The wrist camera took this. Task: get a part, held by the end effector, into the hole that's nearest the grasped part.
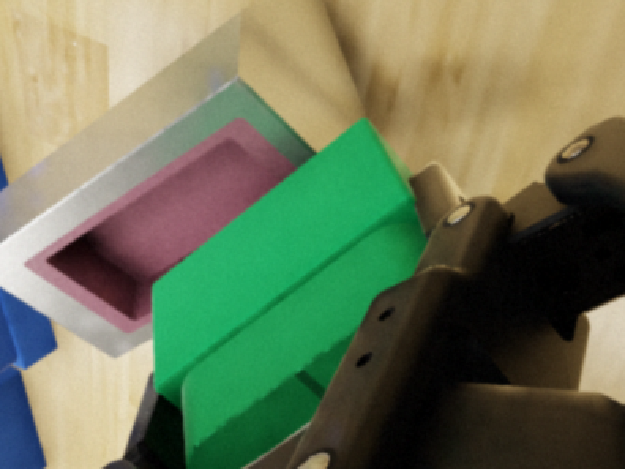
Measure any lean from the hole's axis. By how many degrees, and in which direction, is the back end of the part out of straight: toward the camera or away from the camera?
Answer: 16.0°, toward the camera
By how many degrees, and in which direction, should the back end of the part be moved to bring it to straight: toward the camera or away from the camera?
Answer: 16.0°, away from the camera
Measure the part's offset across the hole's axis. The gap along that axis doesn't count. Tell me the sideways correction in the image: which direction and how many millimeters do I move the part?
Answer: Left, 29 mm
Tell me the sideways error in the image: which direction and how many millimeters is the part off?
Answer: Right, 29 mm
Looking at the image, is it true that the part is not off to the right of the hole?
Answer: No
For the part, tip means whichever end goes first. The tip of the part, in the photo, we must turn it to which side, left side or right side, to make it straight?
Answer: right
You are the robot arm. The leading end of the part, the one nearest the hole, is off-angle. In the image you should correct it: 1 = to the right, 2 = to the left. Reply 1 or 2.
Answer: 1
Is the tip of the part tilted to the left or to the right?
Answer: The tip is tilted to the left.
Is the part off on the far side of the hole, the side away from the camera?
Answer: No
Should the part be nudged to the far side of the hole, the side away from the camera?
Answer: Yes
